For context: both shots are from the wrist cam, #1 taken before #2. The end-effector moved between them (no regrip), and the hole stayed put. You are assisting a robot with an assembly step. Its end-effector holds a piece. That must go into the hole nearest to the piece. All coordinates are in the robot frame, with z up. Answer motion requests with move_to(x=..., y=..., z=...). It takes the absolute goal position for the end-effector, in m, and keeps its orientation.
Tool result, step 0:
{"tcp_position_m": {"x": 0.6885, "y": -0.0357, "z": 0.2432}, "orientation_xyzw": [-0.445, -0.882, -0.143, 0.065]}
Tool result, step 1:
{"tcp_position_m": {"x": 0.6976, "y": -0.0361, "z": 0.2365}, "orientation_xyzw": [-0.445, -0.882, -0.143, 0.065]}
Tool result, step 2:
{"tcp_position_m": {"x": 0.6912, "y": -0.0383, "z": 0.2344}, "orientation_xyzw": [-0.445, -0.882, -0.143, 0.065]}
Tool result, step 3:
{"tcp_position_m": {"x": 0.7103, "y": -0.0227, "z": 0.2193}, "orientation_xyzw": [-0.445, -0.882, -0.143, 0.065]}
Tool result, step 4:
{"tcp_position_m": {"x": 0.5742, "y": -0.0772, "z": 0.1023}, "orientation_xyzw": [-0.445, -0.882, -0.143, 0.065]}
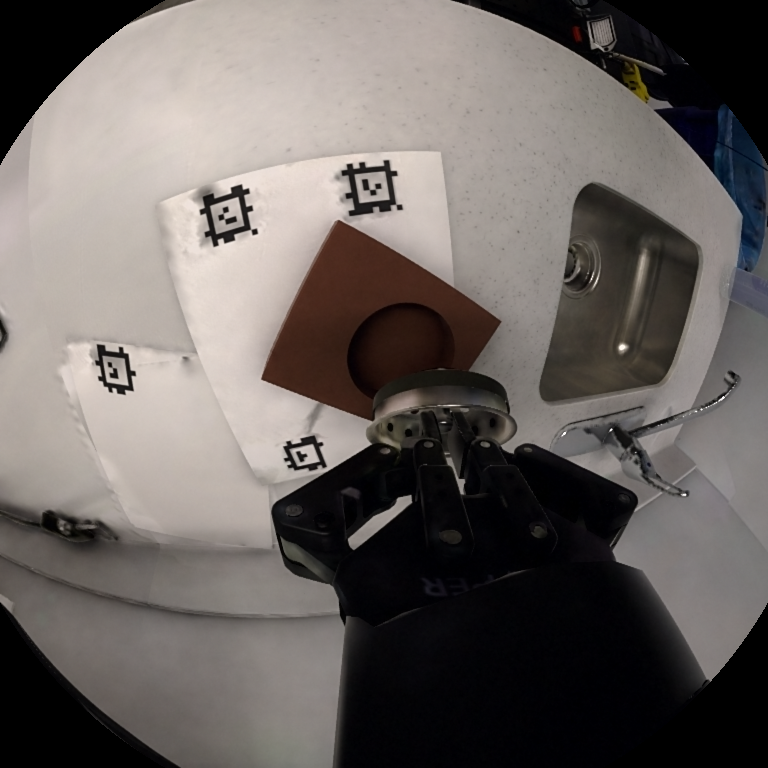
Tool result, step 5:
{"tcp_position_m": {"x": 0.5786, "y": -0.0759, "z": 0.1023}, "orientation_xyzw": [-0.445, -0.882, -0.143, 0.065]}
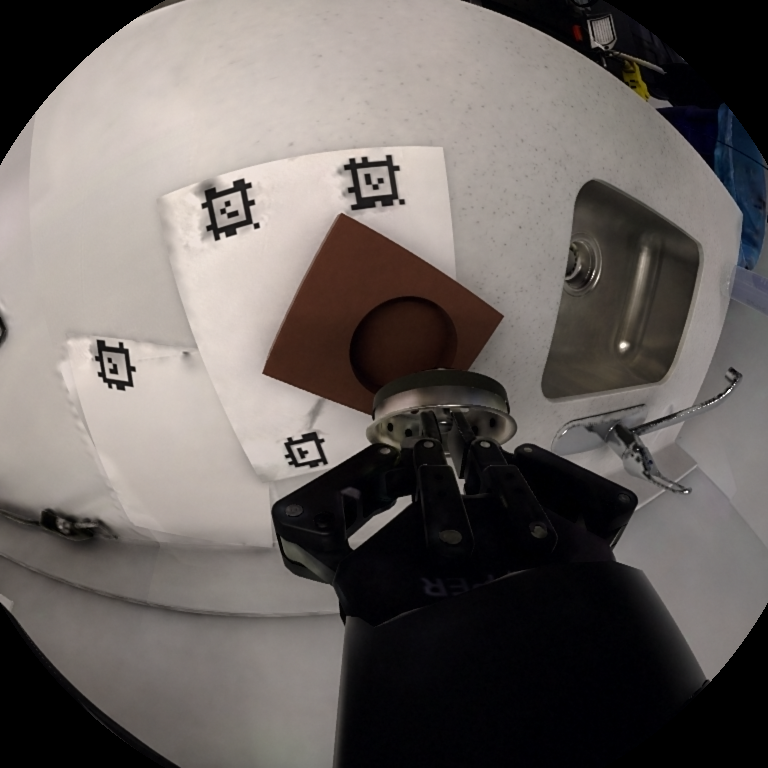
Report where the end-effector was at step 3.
{"x": 0.7103, "y": -0.0227, "z": 0.2193}
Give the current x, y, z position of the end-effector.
{"x": 0.5786, "y": -0.0759, "z": 0.1023}
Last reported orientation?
[-0.445, -0.882, -0.143, 0.065]
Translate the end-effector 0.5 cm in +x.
move_to(x=0.5836, y=-0.0759, z=0.1023)
